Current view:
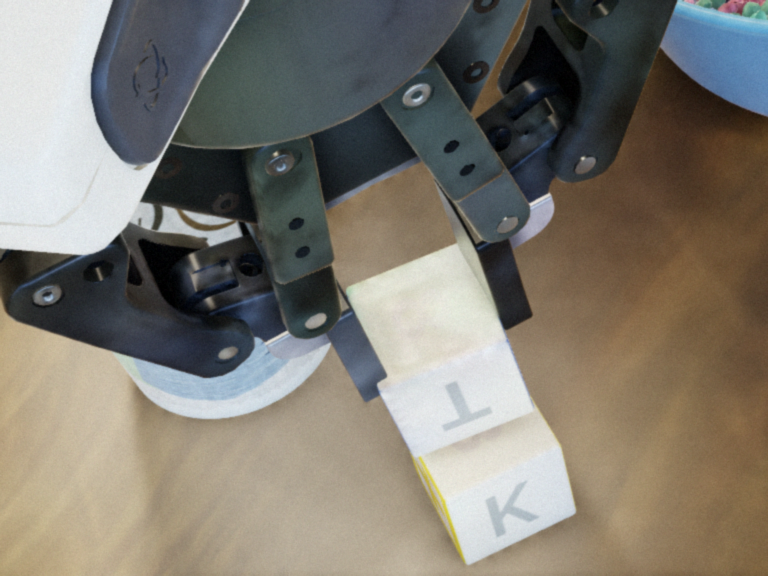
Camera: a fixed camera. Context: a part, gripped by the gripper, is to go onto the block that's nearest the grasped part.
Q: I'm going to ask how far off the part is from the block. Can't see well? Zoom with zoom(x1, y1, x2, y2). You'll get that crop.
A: zoom(310, 216, 670, 576)
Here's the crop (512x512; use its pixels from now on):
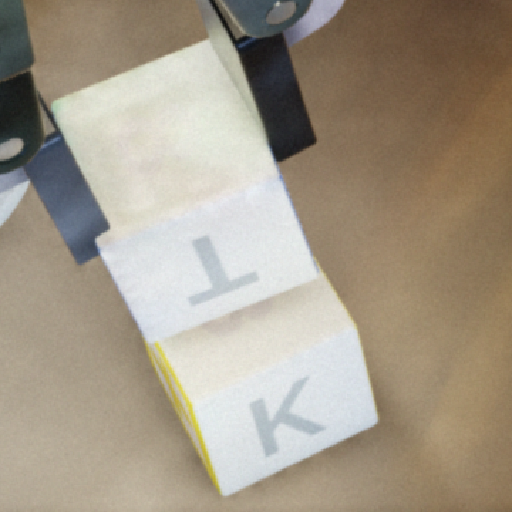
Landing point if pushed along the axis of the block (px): (212, 252)
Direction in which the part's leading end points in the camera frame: [0.26, 0.53, 0.81]

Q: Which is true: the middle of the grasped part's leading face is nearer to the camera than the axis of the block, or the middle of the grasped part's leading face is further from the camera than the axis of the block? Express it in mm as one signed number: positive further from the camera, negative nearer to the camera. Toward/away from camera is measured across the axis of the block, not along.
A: 11
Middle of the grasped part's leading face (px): (208, 239)
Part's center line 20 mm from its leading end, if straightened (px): (185, 164)

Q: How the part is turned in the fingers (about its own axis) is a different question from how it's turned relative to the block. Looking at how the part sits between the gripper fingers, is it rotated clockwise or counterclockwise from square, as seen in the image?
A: Clockwise

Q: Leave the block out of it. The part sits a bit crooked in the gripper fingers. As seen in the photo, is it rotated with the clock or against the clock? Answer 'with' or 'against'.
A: with
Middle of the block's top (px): (237, 300)

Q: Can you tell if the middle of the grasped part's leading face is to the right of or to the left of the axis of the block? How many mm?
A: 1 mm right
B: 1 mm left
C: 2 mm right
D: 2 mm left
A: D

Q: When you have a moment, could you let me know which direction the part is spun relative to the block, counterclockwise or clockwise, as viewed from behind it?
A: Clockwise

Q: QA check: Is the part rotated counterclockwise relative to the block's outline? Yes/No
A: No
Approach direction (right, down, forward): [0.21, 0.63, 0.75]
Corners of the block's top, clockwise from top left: (119, 275), (281, 199), (359, 327), (190, 407)
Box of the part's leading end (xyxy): [98, 134, 323, 348]

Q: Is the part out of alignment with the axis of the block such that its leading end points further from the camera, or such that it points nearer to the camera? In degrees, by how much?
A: 6° further

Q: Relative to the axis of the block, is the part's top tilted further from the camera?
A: No
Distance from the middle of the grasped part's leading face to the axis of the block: 11 mm
